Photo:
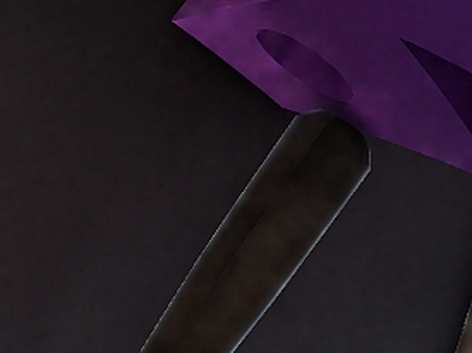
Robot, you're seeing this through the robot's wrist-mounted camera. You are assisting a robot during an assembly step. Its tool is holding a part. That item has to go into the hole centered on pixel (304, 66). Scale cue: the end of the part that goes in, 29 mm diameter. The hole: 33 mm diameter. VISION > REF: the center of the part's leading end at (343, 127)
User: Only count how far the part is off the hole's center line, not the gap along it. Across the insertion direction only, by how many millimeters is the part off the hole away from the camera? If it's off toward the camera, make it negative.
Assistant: +19 mm

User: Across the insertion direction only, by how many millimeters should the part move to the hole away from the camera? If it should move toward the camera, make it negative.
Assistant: -19 mm

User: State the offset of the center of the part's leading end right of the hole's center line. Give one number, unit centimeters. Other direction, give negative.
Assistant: 2.0

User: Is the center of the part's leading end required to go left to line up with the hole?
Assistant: Yes
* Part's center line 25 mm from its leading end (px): (298, 190)
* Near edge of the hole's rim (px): (311, 49)
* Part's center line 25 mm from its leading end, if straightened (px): (297, 189)
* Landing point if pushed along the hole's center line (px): (349, 119)
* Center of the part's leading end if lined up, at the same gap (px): (297, 76)
